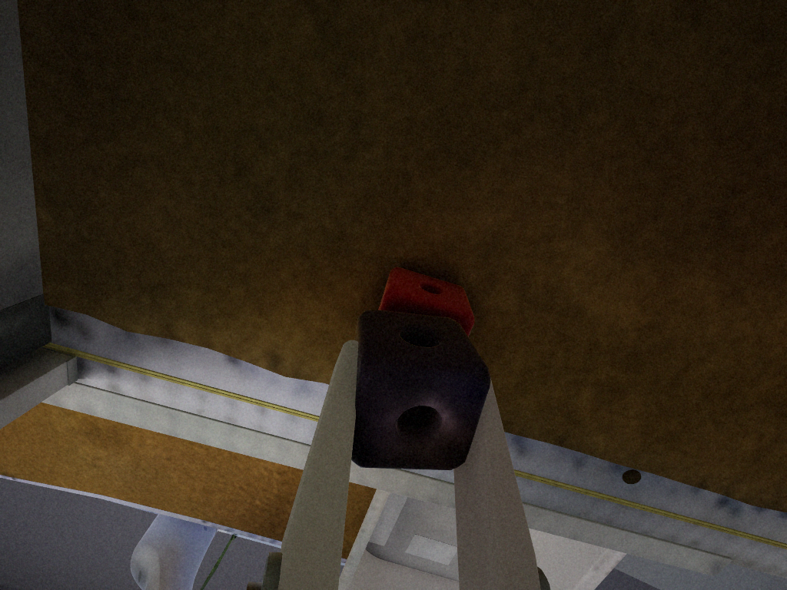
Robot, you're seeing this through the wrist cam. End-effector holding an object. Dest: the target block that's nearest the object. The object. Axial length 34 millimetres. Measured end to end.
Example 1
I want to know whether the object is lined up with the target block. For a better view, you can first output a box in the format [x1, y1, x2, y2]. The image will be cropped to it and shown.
[340, 240, 550, 450]
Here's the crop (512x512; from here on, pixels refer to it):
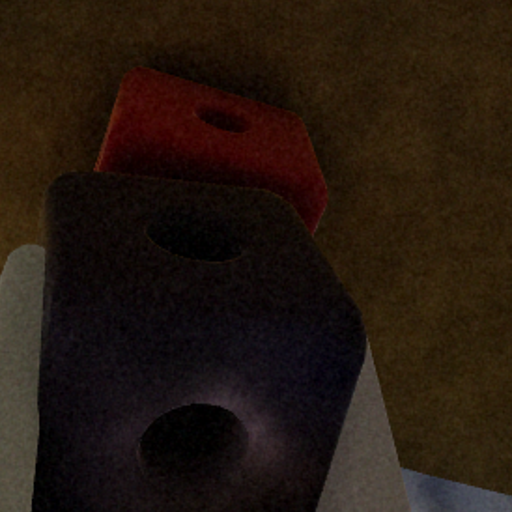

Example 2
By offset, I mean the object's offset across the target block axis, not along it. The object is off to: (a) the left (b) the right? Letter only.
a

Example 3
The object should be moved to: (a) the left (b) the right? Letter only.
b

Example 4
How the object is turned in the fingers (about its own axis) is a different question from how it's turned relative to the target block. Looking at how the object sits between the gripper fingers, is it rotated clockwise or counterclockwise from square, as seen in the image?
Counterclockwise

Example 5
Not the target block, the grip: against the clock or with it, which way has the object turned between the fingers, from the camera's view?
against

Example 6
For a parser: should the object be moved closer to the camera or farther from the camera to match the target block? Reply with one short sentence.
It should be moved closer to the camera.

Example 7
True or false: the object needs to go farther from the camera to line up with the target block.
False

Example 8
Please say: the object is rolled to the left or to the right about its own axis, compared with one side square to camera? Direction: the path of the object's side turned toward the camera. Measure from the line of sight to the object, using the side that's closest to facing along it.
right

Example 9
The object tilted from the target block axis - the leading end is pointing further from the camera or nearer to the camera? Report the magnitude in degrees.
0°

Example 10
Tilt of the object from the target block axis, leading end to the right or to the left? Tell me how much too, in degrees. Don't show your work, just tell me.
left, 11°

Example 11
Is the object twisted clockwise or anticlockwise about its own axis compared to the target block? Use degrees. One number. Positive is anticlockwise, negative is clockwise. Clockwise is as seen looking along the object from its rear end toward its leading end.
6

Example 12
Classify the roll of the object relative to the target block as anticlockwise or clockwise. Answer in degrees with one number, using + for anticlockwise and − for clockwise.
6

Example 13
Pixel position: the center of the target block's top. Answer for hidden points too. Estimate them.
[187, 257]

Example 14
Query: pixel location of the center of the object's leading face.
[148, 280]

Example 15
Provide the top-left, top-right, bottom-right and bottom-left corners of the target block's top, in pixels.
[113, 131], [329, 195], [254, 372], [57, 315]

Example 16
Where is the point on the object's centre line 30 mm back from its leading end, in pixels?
[186, 424]

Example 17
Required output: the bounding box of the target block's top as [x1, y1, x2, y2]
[57, 131, 329, 372]

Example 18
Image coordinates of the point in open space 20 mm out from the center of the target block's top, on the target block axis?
[185, 337]

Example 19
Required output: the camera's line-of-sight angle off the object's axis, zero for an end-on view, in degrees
33°

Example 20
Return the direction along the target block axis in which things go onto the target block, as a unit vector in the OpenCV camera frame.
[0.08, -0.37, 0.93]

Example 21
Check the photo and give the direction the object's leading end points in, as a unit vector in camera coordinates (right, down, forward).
[-0.12, -0.38, 0.92]

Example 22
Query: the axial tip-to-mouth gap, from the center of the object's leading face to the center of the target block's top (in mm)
5.1 mm

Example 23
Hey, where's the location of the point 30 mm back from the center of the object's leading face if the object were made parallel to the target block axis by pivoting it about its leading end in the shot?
[133, 422]

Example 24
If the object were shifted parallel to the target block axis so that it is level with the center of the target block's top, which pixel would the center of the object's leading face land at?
[150, 261]

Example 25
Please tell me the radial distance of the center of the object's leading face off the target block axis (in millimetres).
5.6 mm
